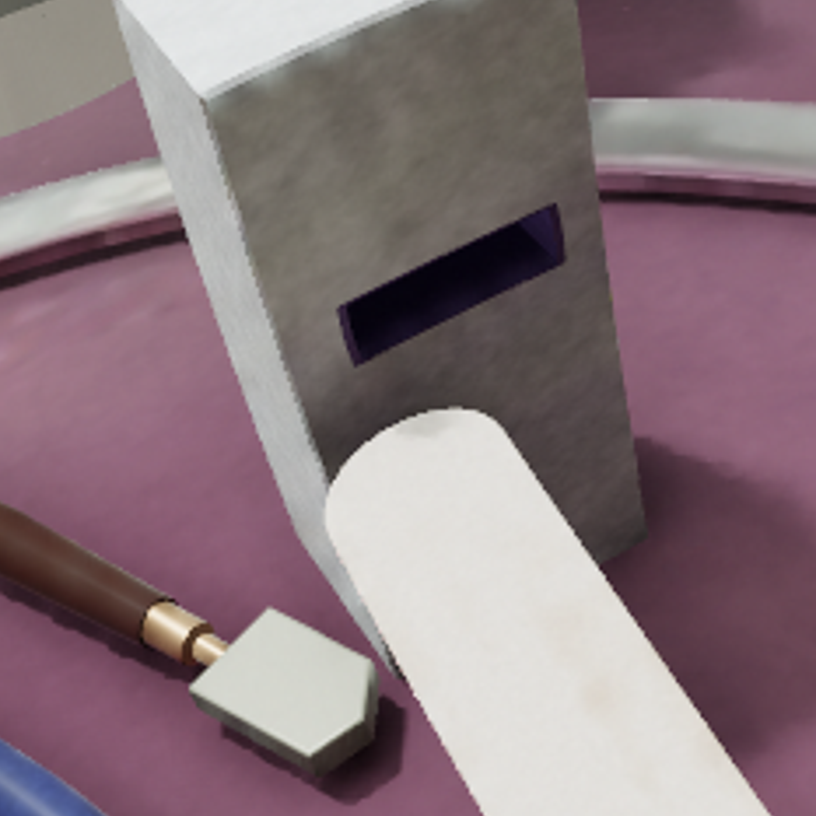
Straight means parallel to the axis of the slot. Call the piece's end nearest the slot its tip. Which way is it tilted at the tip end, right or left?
right

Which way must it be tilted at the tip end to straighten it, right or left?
left

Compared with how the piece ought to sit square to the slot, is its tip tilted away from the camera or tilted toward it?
Away from the camera

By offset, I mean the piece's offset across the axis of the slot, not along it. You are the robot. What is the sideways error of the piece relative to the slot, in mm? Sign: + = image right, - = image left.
-15.1 mm

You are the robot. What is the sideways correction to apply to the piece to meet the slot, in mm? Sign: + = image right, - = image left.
+15.1 mm

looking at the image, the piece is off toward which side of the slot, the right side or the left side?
the left side

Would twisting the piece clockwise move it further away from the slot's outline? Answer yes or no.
No

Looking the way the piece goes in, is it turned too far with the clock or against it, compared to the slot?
Against it

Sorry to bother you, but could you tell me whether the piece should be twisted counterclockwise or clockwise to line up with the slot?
Clockwise

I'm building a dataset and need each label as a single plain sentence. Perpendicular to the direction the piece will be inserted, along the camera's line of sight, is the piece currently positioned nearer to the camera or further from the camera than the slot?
It is positioned further from the camera.
